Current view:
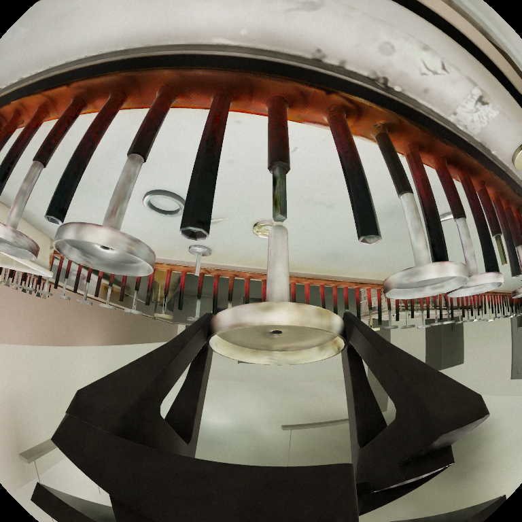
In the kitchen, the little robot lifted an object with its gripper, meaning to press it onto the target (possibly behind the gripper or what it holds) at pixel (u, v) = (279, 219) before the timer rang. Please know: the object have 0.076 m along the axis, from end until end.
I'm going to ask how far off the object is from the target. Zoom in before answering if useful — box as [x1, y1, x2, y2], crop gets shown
[220, 170, 320, 270]
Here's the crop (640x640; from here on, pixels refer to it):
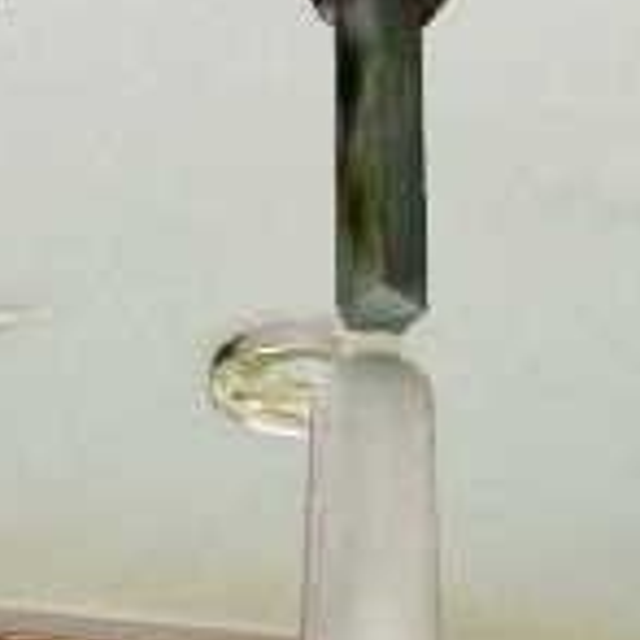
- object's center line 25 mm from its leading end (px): [370, 595]
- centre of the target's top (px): [381, 317]
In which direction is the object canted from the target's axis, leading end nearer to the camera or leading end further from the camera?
further
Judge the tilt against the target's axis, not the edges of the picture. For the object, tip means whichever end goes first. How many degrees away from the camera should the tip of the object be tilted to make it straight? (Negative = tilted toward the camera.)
-19°
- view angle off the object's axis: 45°
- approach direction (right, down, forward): [0.05, -0.95, 0.32]
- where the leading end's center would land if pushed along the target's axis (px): [372, 359]
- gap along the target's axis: 4 mm
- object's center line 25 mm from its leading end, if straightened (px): [363, 635]
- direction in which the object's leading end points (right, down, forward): [0.05, -0.79, 0.61]
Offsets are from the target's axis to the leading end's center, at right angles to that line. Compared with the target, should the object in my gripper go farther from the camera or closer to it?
It should go closer to the camera.
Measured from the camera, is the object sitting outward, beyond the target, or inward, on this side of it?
Outward
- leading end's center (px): [371, 396]
